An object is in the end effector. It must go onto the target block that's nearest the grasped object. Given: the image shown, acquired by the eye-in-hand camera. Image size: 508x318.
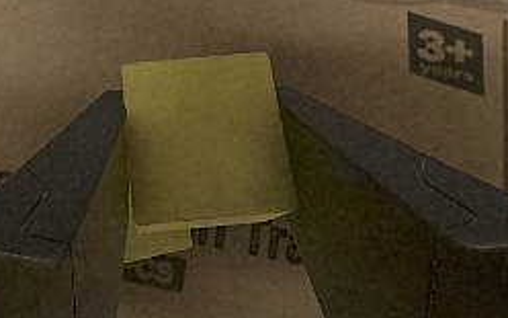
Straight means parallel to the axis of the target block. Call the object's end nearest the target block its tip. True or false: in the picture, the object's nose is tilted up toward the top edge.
False

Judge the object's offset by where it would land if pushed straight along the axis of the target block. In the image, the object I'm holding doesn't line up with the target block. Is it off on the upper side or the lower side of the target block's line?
upper

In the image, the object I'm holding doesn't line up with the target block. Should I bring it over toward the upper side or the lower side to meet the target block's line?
lower

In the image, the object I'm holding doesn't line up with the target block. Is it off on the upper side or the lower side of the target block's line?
upper

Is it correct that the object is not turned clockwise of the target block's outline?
No

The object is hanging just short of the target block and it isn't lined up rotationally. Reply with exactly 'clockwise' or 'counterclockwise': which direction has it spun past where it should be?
clockwise

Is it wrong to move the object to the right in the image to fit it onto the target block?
Yes

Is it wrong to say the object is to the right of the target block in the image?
No

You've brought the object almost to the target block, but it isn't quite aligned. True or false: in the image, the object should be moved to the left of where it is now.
True

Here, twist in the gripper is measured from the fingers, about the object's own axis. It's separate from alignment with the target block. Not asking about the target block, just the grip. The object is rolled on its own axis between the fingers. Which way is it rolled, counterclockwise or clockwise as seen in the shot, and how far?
Counterclockwise, 3°

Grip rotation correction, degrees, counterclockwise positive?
-3°
